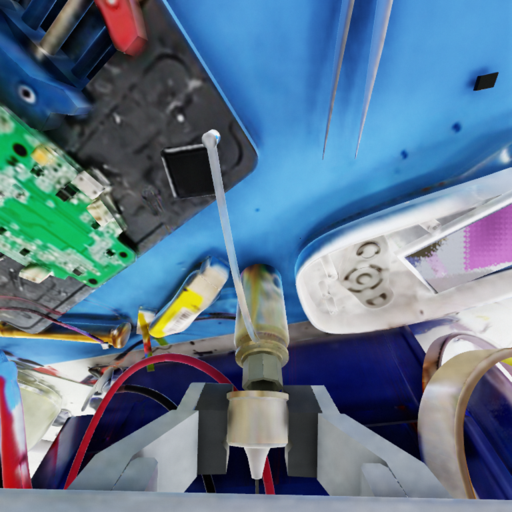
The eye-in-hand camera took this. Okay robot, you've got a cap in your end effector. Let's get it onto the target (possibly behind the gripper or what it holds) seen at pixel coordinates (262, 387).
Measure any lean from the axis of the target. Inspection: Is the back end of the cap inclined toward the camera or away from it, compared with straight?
The back end is inclined 17° away from the camera.

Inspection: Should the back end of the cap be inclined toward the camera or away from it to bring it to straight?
The back end should be inclined 17° toward the camera.

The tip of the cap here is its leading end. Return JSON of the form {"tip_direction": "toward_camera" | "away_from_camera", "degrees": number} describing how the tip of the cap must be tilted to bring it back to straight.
{"tip_direction": "away_from_camera", "degrees": 17}

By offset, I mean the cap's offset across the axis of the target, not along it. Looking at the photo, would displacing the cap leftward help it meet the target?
No

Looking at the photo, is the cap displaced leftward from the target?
Yes

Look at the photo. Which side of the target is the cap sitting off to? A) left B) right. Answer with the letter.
A

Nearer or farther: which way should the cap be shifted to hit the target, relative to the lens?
Farther

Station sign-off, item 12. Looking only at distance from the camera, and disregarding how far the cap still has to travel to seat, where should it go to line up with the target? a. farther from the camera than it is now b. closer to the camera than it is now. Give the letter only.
a

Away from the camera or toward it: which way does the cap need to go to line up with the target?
away
